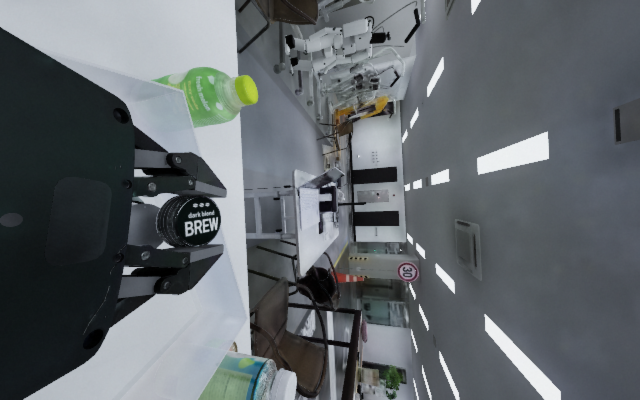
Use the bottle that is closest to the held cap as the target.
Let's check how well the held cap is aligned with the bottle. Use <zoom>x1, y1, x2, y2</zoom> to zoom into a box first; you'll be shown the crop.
<zoom>100, 130, 270, 300</zoom>
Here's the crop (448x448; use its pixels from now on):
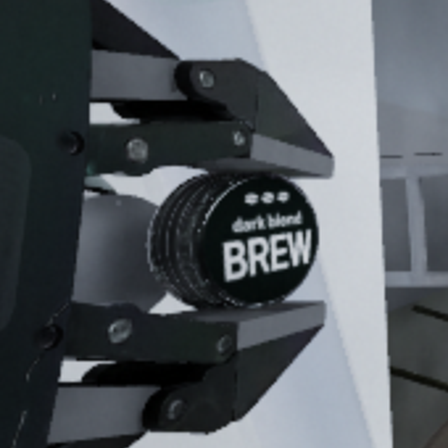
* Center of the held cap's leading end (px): (219, 239)
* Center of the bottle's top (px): (117, 258)
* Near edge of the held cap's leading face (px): (143, 239)
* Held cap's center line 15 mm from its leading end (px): (259, 239)
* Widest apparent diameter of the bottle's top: 153 px
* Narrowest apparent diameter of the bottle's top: 129 px
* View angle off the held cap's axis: 36.5 degrees
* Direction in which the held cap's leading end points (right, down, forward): [-0.95, 0.04, 0.31]
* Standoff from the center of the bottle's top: 14.5 mm
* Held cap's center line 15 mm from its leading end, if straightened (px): (262, 238)
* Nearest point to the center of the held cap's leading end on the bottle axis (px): (159, 258)
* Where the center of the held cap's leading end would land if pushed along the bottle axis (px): (180, 240)

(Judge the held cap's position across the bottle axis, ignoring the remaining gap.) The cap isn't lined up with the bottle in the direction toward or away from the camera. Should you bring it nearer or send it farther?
Nearer

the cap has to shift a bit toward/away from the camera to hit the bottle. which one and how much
toward, 15.6 mm

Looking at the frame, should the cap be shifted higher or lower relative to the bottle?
Lower

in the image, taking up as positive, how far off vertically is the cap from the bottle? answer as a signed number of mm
+4.7 mm

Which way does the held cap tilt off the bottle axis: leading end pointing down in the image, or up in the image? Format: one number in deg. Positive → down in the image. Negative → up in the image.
-0.7

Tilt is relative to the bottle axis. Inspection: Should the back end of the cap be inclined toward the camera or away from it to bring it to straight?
The back end should be inclined 3.4° away from the camera.

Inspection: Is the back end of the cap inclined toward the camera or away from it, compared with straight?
The back end is inclined 3.4° toward the camera.
